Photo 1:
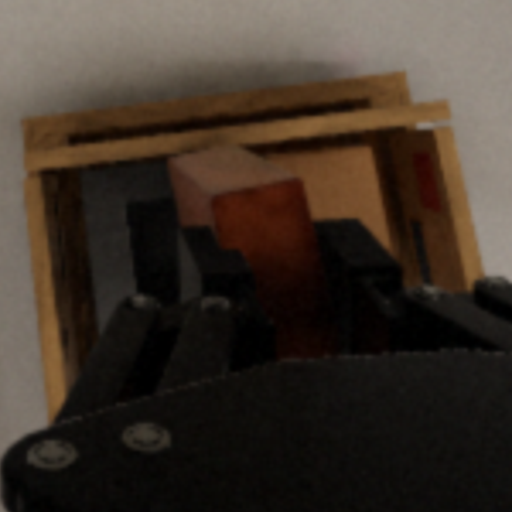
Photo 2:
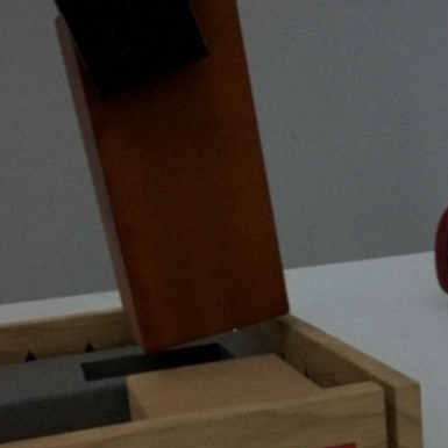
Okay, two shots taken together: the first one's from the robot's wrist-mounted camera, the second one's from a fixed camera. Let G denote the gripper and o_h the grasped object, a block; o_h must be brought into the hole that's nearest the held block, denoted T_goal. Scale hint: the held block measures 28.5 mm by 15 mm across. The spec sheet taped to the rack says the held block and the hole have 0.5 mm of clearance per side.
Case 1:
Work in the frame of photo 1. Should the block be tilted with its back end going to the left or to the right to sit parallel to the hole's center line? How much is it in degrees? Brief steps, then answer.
Leading end at (216, 221)
50 mm back along its center line: (266, 270)
If it were straight, that would be at (239, 236)
The difference has a component of 25.6 px to the right
At about 6.25 px/mm, that's 25.6 / 6.25 = 4.1 mm
Its back end leans asin(4.1 / 50) = 5° that way, so its leading end points to the left
Final answer: Left, 5°

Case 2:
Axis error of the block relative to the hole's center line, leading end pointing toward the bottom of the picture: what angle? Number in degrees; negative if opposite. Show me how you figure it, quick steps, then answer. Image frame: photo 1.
Leading end at (216, 221)
50 mm back along its center line: (266, 270)
If it were straight, that would be at (239, 236)
The difference has a component of 33.8 px toward the bottom of the picture
At about 6.63 px/mm, that's 33.8 / 6.63 = 5.1 mm
Its back end leans asin(5.1 / 50) = 6° that way, so its leading end points toward the top of the picture
Final answer: -6

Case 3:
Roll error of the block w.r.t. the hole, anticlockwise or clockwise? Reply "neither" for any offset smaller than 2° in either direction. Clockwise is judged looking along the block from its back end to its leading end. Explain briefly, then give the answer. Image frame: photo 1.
Across its leading end, its midline runs from (180, 228) to (252, 213)
Matched to the hole, that would run from (180, 226) to (252, 216)
So it's rolled about 4° anticlockwise
Final answer: Anticlockwise

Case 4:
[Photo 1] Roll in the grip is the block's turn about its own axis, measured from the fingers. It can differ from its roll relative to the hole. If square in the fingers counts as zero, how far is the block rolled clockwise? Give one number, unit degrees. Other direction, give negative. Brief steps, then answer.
Across its leading end, its midline runs from (180, 228) to (252, 213)
Square in the fingers, that would run from (180, 222) to (253, 219)
So it's rolled about 9° anticlockwise
Final answer: -9

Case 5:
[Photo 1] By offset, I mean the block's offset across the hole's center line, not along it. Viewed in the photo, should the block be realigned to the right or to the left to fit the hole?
Left

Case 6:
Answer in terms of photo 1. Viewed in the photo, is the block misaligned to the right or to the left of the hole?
Right

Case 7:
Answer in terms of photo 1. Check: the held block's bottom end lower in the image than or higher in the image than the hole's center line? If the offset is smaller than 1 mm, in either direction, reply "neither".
Higher

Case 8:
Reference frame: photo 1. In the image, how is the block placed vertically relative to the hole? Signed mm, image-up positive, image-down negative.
+10.5 mm
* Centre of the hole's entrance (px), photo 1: (170, 272)
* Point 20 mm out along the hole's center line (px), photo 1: (174, 282)
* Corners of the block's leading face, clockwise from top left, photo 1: (165, 157), (236, 142), (268, 286), (196, 301)
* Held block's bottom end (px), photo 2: (209, 325)
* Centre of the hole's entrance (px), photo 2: (156, 360)
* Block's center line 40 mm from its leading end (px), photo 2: (165, 112)
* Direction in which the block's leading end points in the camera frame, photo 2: [0.18, 0.93, 0.31]
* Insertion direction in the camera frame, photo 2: [0.09, 0.97, 0.22]
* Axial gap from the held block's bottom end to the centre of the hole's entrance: 7.9 mm
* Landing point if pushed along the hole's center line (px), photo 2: (213, 365)
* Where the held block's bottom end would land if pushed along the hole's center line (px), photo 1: (214, 219)

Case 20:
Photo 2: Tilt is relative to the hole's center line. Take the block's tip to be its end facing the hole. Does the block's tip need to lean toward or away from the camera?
It needs to lean toward the camera.

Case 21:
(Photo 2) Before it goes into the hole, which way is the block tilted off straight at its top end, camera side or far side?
Camera side
